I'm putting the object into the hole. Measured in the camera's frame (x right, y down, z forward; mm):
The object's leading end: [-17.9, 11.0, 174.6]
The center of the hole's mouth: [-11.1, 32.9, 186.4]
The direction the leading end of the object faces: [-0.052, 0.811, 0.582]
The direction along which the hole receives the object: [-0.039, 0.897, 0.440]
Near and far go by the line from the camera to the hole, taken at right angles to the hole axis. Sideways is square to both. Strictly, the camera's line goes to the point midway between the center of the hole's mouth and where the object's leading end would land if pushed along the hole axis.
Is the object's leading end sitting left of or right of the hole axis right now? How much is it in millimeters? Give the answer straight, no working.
left, 8 mm
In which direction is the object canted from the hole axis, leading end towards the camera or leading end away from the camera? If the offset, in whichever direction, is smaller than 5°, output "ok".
away
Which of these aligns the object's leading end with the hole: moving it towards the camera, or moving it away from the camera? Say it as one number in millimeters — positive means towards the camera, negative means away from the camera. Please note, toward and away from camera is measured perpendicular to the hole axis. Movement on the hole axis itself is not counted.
0
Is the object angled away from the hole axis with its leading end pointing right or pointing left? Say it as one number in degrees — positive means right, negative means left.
0
